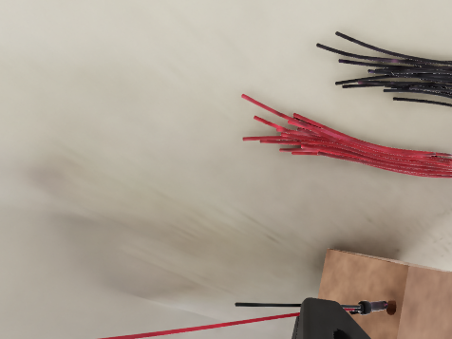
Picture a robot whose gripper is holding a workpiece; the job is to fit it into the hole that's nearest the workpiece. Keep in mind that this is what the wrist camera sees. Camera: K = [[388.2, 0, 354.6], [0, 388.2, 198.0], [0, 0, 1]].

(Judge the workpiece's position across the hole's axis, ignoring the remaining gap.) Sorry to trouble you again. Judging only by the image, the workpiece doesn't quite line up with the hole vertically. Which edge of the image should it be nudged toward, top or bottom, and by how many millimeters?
Bottom, 1 mm
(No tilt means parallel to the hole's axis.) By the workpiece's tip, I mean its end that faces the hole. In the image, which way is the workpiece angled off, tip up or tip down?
Tip up
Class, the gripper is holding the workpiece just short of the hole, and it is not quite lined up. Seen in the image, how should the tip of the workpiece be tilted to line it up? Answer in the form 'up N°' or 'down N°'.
down 7.3°
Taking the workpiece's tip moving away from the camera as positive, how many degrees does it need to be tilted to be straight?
-6.7°
